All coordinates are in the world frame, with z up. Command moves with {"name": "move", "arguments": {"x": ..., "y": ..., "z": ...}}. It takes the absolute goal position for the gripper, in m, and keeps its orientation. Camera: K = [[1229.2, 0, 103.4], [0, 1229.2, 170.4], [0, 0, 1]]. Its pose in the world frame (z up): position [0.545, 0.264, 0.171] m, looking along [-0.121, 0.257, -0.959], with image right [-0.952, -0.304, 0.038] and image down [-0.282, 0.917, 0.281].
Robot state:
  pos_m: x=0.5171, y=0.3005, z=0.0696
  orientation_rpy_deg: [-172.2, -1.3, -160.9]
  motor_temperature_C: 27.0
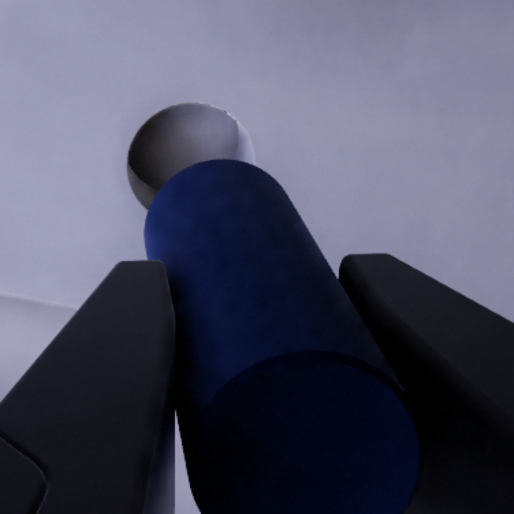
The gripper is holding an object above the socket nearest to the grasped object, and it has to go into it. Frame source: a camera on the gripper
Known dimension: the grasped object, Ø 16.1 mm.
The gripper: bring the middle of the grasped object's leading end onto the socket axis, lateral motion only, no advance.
{"name": "move", "arguments": {"x": 0.5156, "y": 0.3029, "z": 0.0696}}
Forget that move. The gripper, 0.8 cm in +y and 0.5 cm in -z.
{"name": "move", "arguments": {"x": 0.5171, "y": 0.3085, "z": 0.0646}}
